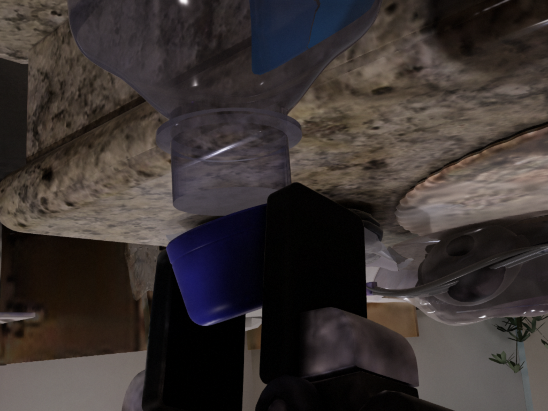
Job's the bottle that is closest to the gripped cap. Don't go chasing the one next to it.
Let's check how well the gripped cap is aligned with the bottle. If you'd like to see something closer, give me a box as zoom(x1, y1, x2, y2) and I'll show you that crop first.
zoom(80, 150, 320, 390)
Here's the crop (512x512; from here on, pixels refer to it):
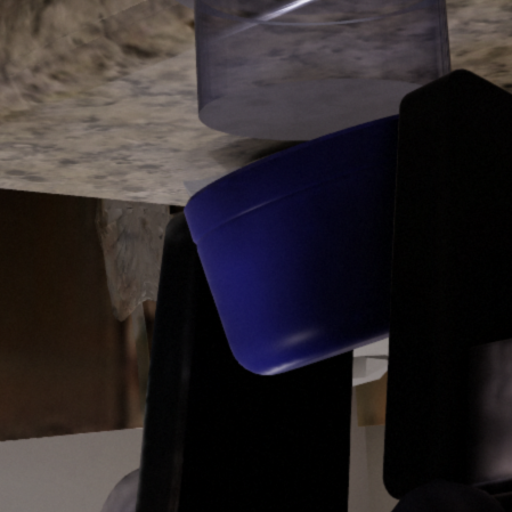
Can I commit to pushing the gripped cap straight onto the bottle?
No. Tilt the gripped cap's back end 15.4° to the left and 3.1° nearer to the camera, pivoting on its leading end. Move the gripped cap 0.5 mm further from the camera. Then guide it straight on.
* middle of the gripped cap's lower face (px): [331, 158]
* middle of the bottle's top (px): [326, 112]
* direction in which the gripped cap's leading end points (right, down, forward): [-0.33, -0.93, 0.16]
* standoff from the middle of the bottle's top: 4.9 mm
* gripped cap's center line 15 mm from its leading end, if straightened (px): [339, 308]
